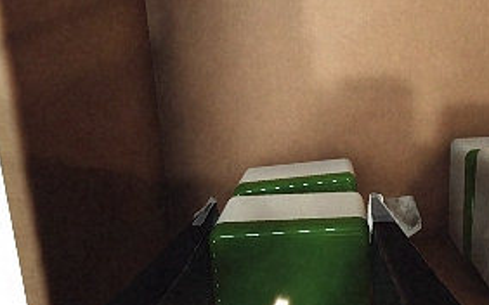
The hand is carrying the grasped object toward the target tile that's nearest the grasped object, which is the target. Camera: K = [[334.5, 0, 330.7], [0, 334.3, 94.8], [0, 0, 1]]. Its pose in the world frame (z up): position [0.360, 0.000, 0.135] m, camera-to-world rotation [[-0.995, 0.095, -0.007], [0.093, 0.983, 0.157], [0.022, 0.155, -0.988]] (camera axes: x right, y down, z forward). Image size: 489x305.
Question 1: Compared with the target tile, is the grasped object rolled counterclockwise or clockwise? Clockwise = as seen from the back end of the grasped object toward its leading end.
Clockwise
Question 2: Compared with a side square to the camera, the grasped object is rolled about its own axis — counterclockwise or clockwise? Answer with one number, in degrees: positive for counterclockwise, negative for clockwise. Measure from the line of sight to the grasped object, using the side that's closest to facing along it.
+9
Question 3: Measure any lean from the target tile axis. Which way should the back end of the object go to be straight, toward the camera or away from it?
Toward the camera, by 3°.
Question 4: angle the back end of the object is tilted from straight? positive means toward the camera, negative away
-3°
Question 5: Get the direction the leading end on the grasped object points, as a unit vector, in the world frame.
[0.00, -0.04, -1.00]
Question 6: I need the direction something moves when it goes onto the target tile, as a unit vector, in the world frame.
[0.00, 0.00, -1.00]
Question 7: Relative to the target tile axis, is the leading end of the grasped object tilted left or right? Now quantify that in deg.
0 degrees
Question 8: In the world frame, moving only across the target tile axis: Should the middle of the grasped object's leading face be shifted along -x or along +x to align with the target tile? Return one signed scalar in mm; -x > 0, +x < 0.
-0.1
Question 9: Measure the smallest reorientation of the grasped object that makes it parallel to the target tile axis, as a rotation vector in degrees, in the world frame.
[3, 0, 0]
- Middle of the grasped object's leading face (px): (297, 235)
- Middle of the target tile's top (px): (298, 227)
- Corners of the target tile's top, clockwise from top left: (231, 190), (356, 177), (363, 262), (243, 274)
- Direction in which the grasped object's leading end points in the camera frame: [-0.02, -0.20, 0.98]
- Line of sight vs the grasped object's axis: 35 degrees
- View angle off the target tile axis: 31 degrees
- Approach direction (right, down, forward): [-0.02, -0.16, 0.99]
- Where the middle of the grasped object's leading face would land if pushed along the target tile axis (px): (299, 226)
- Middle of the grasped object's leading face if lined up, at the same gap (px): (297, 236)
